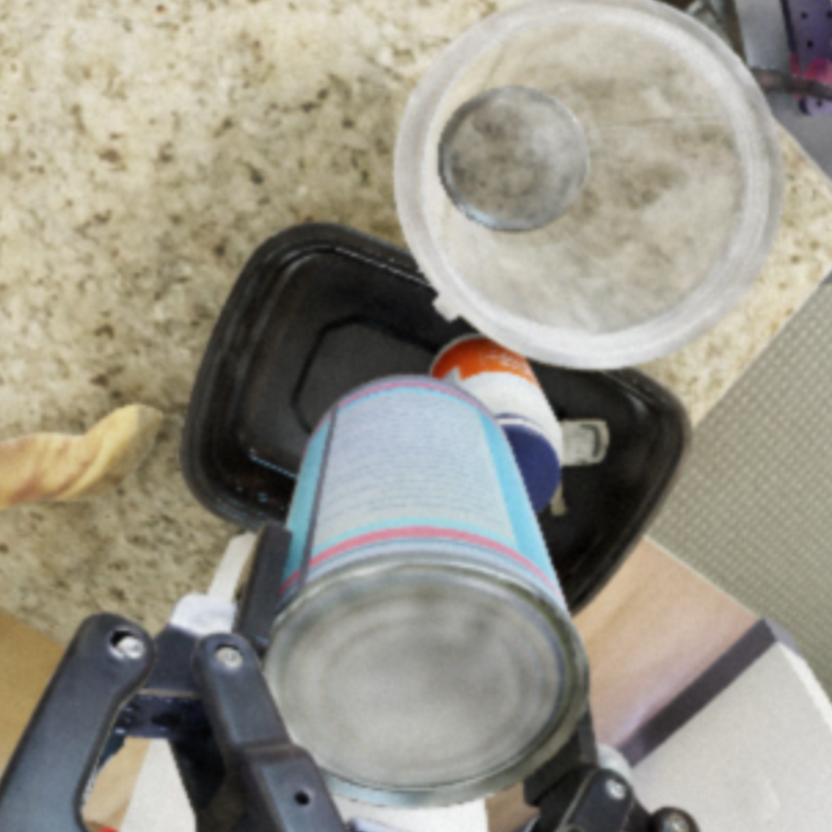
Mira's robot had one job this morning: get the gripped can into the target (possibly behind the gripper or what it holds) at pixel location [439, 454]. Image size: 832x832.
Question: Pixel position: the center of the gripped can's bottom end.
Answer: (407, 472)

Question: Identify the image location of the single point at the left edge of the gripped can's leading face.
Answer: (305, 481)

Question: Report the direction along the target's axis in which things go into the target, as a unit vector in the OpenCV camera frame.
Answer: [-0.09, -0.51, 0.86]

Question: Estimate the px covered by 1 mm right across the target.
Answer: 2.2

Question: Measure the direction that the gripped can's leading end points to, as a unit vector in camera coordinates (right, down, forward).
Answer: [-0.09, -0.50, 0.86]

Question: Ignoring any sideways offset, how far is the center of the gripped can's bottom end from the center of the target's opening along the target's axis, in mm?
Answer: Unclear at this size: about 54 to 87 mm. A closer look would settle it.

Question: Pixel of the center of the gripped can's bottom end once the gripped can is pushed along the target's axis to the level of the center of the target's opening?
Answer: (406, 398)

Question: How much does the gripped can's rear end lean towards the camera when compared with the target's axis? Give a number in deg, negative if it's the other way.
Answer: 1

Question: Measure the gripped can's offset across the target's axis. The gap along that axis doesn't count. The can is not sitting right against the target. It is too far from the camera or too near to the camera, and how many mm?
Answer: Too near to the camera, by 28 mm.

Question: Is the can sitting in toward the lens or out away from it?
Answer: in

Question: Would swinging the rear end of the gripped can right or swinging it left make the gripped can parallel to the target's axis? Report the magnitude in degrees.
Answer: 0 degrees
